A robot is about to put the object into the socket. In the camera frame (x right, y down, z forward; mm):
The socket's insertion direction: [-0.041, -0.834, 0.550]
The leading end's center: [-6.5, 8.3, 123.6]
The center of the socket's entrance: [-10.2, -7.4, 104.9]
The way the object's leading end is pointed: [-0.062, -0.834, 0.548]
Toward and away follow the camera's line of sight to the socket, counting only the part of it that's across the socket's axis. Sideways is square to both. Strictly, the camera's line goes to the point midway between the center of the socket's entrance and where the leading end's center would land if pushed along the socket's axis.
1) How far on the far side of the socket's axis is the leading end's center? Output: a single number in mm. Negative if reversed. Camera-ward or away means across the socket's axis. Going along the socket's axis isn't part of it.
24.0
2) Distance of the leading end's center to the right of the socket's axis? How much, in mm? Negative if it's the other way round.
5.0
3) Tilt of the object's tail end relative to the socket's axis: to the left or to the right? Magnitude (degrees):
Right, 1.2 degrees
